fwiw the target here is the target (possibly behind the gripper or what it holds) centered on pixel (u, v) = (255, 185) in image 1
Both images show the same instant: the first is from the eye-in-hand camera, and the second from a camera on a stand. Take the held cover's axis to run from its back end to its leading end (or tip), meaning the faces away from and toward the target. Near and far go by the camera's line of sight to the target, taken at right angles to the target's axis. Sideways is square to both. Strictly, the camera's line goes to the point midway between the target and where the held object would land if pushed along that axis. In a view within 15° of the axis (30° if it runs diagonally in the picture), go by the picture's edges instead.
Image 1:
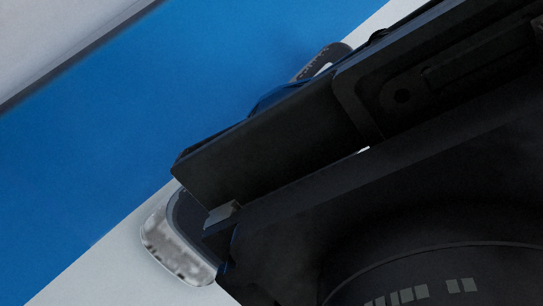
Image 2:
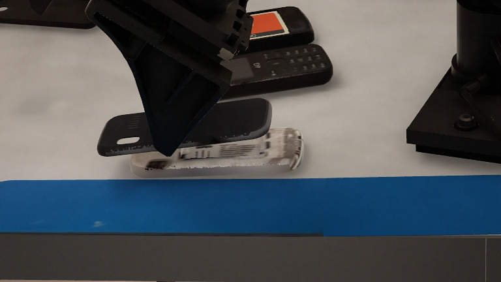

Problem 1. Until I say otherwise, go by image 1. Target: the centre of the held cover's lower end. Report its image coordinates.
(287, 156)

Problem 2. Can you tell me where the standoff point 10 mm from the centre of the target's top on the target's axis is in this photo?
(262, 191)

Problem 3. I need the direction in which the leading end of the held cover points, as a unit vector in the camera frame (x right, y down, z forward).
[-0.46, -0.13, 0.88]

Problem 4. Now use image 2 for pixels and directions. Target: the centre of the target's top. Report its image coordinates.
(216, 145)

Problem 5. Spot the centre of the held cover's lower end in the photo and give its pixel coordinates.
(185, 129)

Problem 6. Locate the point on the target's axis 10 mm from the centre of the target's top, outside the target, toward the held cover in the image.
(215, 132)

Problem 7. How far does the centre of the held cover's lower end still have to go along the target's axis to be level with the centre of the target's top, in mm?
17.7 mm

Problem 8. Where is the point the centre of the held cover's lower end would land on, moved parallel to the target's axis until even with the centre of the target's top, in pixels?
(188, 152)

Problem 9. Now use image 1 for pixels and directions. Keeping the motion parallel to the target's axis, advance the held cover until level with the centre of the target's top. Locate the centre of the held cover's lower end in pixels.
(272, 149)

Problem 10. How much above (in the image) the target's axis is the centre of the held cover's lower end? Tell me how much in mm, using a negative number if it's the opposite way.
+20.4

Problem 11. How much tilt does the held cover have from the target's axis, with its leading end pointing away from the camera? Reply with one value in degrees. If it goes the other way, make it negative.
-2

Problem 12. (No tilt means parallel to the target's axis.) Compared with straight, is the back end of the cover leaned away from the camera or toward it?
Away from the camera

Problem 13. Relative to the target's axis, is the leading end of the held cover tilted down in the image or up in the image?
Down

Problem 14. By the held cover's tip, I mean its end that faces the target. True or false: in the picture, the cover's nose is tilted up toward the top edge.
False
